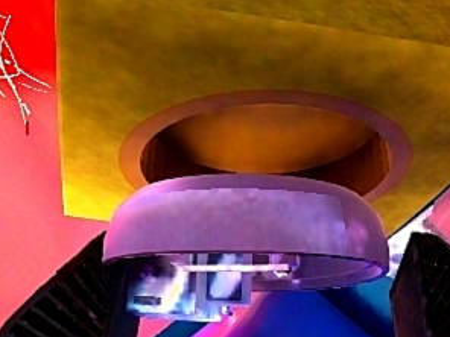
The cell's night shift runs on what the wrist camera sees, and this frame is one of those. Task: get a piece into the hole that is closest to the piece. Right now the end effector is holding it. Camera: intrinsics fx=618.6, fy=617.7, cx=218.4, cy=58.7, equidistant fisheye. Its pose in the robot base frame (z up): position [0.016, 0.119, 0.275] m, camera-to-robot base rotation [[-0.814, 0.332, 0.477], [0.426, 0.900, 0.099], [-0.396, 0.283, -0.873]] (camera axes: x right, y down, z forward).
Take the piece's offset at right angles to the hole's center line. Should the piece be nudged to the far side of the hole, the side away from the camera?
Yes

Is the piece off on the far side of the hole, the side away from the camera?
No

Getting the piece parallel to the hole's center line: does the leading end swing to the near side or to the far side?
Far side

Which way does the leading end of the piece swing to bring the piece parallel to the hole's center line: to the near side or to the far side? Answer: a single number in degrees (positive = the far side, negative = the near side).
9

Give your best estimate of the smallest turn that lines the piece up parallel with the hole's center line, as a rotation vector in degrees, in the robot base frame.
[7, -4, 4]

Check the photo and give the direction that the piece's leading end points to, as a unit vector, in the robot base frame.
[-0.10, -0.73, -0.67]

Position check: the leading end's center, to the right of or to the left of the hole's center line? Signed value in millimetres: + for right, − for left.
-5

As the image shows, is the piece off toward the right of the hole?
No
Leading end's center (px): [247, 207]
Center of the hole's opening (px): [265, 171]
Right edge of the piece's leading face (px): [367, 207]
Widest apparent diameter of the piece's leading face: 242 px
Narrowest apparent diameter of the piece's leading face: 60 px
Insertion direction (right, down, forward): [0.03, -0.80, 0.60]
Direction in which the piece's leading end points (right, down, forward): [0.04, -0.88, 0.47]
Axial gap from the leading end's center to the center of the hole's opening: 15 mm
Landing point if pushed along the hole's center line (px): [247, 152]
